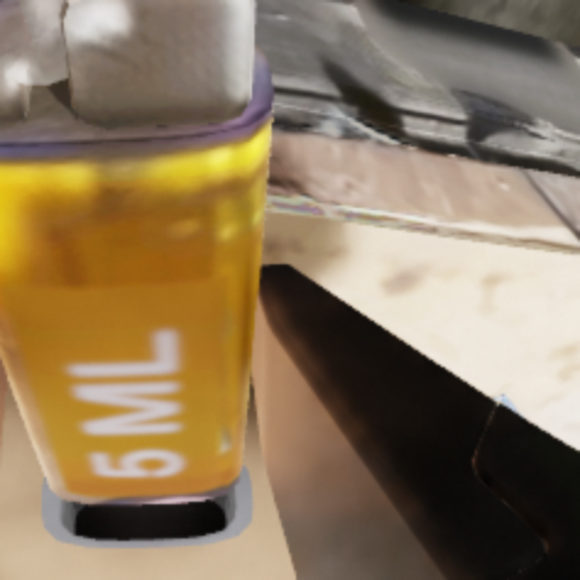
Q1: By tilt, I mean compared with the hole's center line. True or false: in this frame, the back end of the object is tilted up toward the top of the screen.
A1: True
